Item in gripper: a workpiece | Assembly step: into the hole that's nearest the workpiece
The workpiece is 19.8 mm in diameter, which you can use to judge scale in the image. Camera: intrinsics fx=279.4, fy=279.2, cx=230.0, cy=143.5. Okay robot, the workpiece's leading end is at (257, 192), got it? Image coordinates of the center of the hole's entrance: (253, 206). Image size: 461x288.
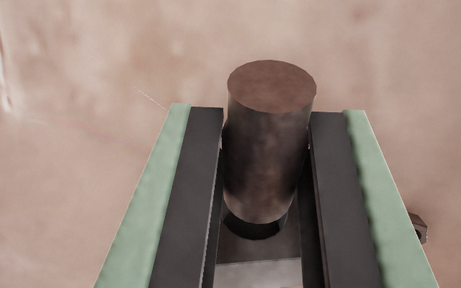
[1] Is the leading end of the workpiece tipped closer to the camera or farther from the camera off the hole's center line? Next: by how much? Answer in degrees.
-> 1° closer
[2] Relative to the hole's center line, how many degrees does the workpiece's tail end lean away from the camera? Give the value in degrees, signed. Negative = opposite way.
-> +1
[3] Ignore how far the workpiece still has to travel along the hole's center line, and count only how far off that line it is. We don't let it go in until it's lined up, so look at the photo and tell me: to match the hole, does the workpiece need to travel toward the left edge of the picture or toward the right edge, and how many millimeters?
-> Toward the left edge, 0.6 mm
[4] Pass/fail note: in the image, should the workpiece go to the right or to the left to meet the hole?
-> To the left
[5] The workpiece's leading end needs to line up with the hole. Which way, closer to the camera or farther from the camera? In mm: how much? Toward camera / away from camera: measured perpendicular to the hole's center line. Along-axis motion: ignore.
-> 3.2 mm farther
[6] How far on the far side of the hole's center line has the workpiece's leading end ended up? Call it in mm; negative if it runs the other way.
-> -3.2
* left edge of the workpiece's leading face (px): (223, 187)
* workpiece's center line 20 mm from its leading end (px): (263, 146)
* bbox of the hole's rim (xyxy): [219, 177, 288, 240]
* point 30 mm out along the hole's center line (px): (260, 149)
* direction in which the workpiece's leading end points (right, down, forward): [0.00, 0.67, 0.74]
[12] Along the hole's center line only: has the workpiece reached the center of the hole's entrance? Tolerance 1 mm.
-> no
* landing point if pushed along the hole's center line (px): (254, 215)
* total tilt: 1°
